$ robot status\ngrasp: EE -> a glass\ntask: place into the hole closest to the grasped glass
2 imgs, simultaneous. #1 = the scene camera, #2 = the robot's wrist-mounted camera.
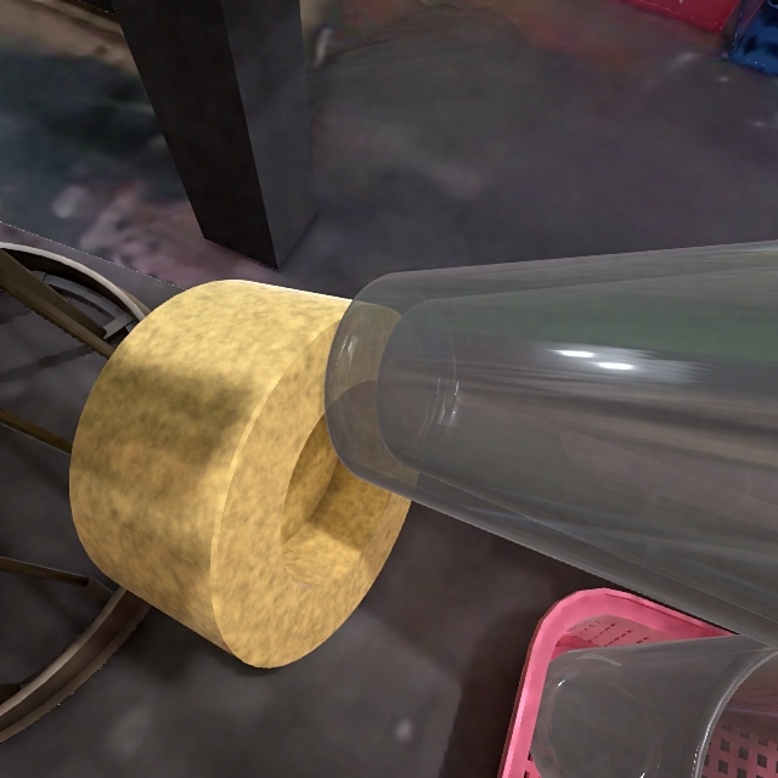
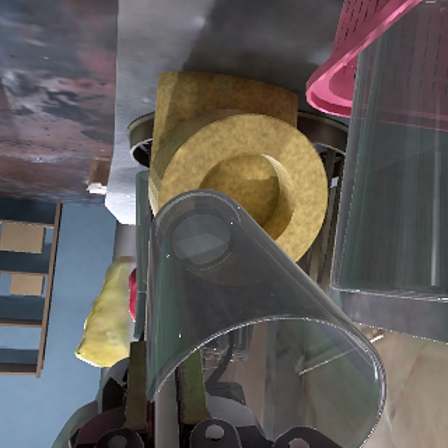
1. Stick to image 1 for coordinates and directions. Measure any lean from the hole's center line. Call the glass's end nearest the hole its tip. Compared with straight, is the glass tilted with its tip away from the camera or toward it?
It's tilted with its tip away from the camera.
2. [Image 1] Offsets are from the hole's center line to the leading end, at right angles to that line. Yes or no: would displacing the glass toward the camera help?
No
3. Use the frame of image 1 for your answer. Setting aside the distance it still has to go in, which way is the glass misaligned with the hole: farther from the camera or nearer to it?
Nearer
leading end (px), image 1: (388, 378)
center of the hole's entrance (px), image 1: (351, 484)
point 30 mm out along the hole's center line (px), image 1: (451, 521)
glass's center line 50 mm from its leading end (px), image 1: (587, 408)
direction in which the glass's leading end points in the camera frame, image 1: [-0.83, -0.14, 0.54]
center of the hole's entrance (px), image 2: (246, 204)
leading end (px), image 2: (199, 234)
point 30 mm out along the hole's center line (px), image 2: (265, 220)
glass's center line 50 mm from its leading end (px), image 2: (218, 285)
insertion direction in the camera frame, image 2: [-0.19, -0.26, 0.95]
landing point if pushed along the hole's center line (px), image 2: (196, 230)
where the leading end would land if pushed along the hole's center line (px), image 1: (370, 373)
